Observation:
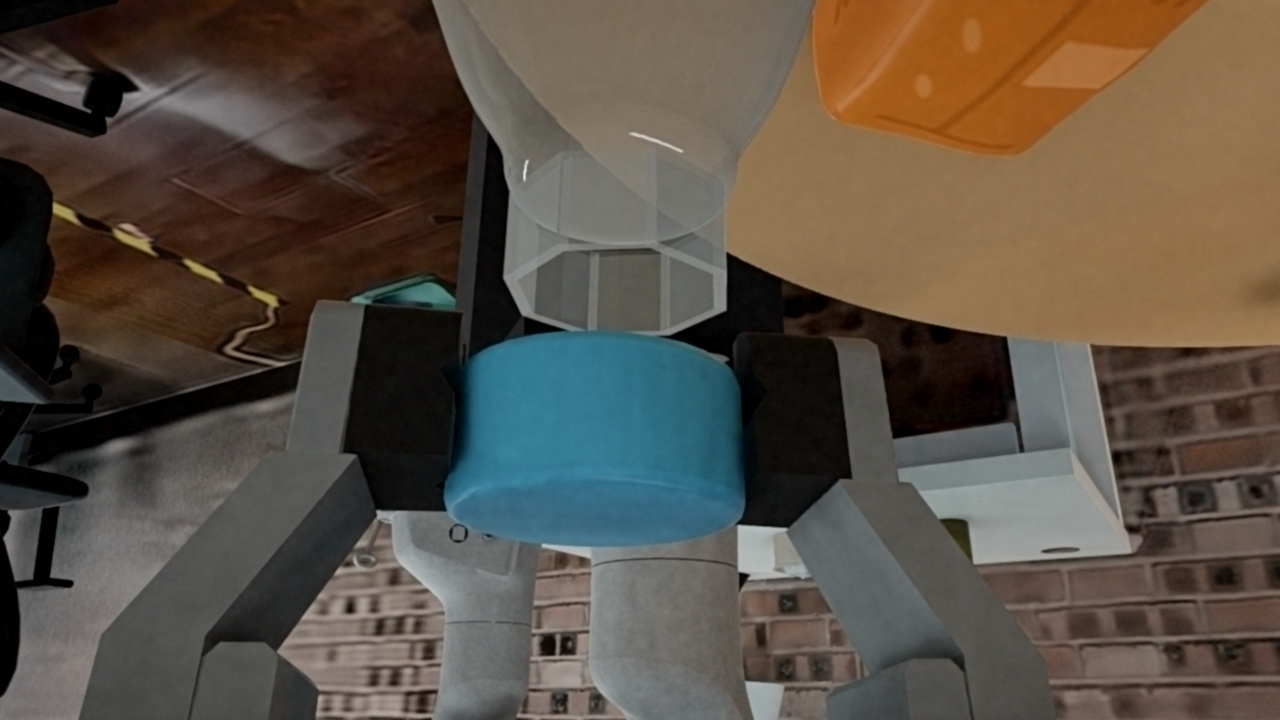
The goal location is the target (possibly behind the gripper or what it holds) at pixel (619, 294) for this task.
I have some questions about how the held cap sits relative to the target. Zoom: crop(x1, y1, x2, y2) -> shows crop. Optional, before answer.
crop(360, 150, 840, 630)
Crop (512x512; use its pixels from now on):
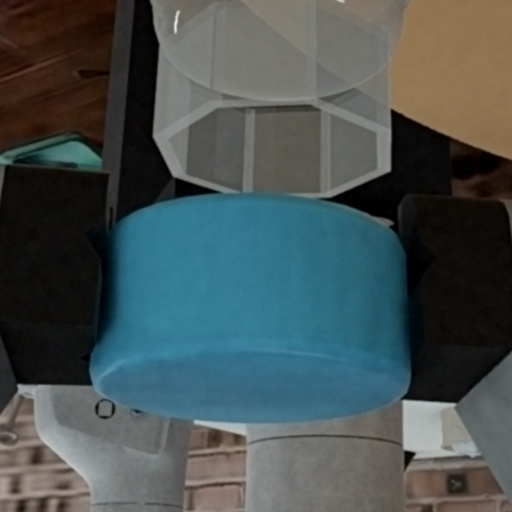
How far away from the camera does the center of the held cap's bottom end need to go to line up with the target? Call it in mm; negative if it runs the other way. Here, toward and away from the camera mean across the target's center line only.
-2
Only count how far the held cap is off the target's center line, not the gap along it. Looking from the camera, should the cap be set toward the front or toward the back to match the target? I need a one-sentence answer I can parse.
It should be set toward the front.
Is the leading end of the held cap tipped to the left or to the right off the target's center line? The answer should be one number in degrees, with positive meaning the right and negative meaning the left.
0
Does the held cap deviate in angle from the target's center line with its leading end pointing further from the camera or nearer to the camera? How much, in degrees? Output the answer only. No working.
2° further
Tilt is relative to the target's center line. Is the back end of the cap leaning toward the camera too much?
Yes
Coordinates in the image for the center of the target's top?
(276, 154)
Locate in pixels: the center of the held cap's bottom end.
(254, 250)
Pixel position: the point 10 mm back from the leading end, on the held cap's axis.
(252, 344)
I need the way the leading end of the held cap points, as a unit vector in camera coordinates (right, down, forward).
[0.00, -0.92, 0.39]
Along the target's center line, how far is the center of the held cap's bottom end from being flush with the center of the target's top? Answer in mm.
10 mm
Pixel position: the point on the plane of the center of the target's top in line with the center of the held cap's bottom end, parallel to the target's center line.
(257, 163)
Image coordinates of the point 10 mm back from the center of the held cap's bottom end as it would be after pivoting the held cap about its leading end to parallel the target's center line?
(251, 345)
